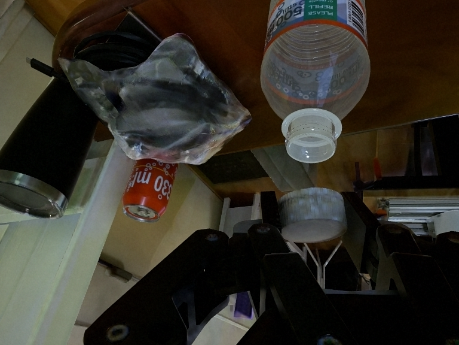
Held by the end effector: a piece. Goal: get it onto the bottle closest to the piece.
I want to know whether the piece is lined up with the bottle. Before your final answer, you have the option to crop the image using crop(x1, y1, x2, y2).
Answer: crop(200, 110, 360, 270)
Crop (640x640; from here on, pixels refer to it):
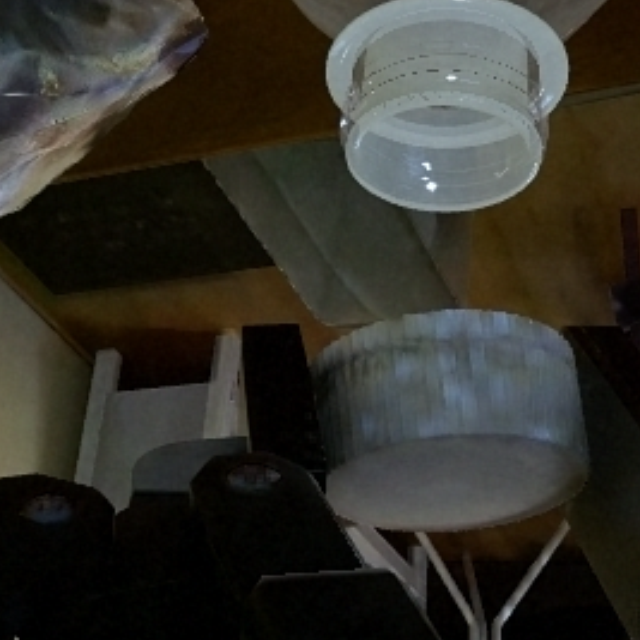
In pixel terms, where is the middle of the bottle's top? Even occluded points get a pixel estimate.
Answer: [442, 159]
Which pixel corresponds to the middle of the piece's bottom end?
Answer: [437, 369]
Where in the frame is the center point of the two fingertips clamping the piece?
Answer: [423, 398]
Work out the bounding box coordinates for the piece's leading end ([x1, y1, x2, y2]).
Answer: [305, 306, 572, 423]
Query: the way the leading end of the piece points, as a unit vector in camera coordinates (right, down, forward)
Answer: [0.00, -0.85, 0.52]
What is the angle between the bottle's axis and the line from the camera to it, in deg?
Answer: 54
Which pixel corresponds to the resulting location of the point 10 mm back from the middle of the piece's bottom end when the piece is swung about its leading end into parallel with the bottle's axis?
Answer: [434, 448]
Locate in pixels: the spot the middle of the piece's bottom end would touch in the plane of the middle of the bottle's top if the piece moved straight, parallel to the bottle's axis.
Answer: [445, 141]
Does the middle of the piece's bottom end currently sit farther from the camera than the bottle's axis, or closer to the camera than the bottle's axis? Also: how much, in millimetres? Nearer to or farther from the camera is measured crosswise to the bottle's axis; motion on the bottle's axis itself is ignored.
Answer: 4 mm closer
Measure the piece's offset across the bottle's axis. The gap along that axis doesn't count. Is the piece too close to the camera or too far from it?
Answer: Too close
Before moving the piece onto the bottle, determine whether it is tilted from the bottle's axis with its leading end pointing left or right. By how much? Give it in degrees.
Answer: 9 degrees left
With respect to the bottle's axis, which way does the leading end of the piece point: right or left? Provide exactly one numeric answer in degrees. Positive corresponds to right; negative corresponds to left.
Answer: -9
